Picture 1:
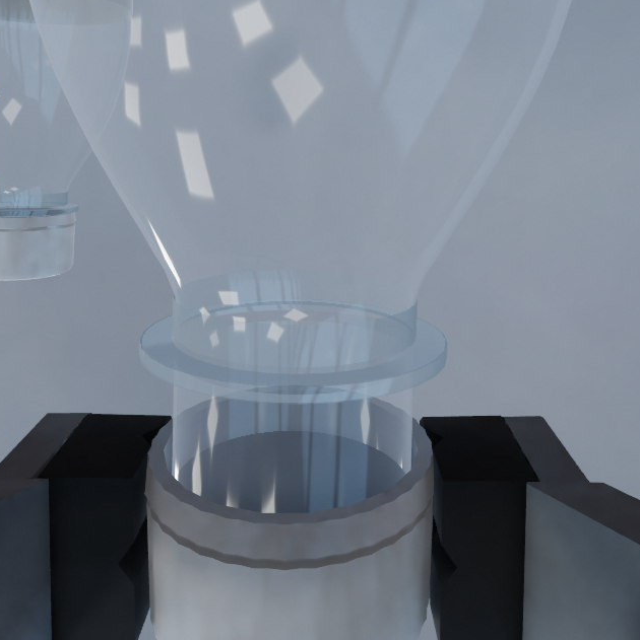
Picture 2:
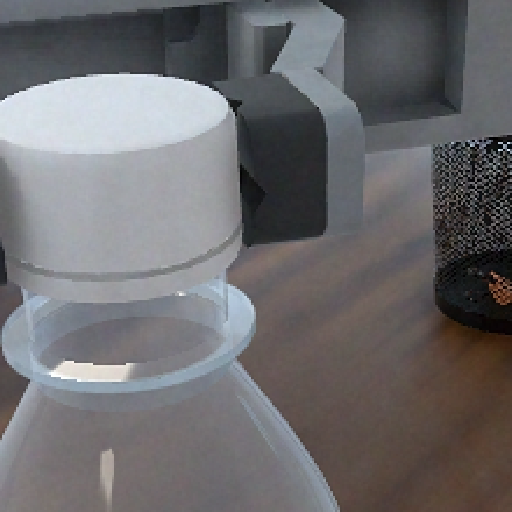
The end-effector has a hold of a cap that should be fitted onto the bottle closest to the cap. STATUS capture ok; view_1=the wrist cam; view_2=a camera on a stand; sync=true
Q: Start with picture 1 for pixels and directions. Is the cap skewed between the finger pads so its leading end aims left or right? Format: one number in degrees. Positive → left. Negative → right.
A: 0
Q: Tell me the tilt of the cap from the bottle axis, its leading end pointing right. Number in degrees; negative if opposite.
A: -1
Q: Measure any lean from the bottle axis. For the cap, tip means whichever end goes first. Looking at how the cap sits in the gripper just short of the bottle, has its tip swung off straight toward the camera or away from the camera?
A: Its tip has swung 2° toward the camera.
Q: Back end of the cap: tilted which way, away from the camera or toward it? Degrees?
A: Away from the camera, 2°
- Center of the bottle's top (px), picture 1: (295, 351)
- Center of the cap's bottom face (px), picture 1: (292, 440)
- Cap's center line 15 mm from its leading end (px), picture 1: (291, 571)
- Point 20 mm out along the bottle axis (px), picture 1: (291, 530)
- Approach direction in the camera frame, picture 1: [0.02, -1.00, -0.01]
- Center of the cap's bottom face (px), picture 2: (120, 246)
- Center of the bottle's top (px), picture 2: (128, 316)
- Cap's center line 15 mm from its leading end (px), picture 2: (110, 134)
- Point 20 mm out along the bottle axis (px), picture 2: (113, 171)
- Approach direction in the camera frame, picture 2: [0.04, 0.89, 0.46]
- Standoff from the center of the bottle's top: 10 mm
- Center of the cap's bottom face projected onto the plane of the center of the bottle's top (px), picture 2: (127, 316)
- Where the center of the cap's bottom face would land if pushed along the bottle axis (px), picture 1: (294, 351)
